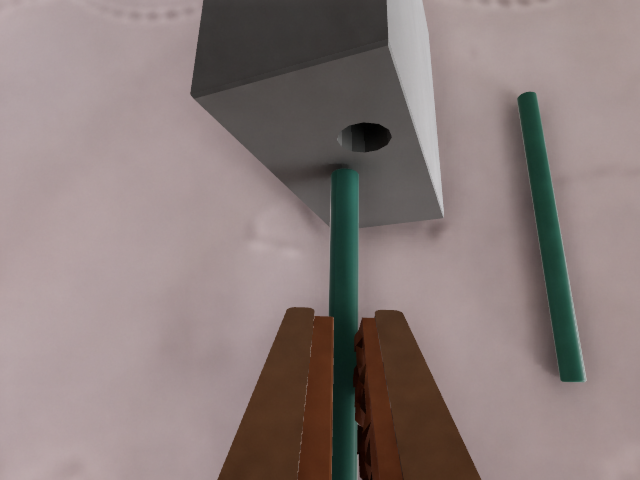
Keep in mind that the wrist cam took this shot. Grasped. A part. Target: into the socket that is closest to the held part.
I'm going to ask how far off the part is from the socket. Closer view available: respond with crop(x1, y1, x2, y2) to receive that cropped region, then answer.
crop(170, 50, 470, 350)
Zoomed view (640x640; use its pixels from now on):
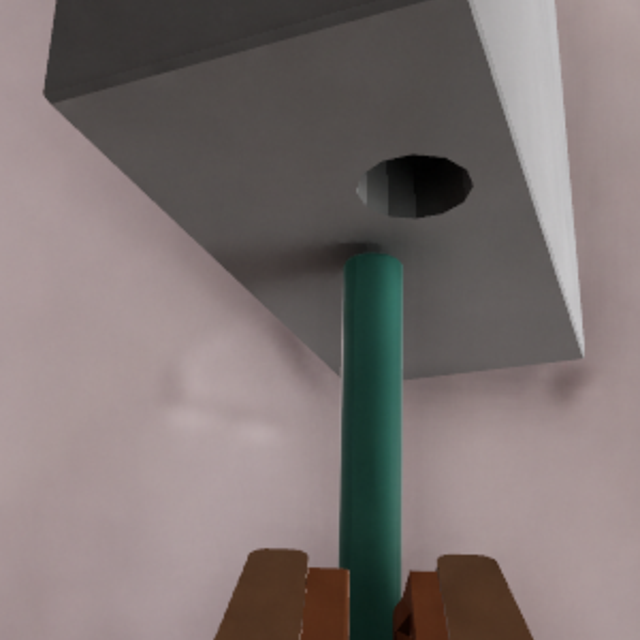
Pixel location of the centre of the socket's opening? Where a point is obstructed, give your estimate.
x=414, y=188
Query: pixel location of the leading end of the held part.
x=373, y=262
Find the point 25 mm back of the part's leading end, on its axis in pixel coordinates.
x=369, y=562
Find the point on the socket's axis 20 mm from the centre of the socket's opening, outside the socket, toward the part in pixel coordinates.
x=419, y=446
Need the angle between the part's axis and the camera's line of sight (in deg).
68°
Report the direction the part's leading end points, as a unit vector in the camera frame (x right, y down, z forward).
[0.02, -0.98, 0.22]
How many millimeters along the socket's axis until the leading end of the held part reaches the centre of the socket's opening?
1.1 mm
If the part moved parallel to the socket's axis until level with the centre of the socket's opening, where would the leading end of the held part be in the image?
x=373, y=251
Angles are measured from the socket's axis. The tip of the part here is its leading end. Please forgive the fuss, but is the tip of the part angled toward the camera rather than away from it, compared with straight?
Yes
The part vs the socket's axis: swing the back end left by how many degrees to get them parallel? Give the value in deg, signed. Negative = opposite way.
-1
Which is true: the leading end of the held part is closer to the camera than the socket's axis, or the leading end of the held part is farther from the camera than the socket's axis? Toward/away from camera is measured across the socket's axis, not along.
farther
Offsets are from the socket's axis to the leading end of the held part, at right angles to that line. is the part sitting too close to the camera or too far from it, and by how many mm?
too far from the camera, 9.4 mm
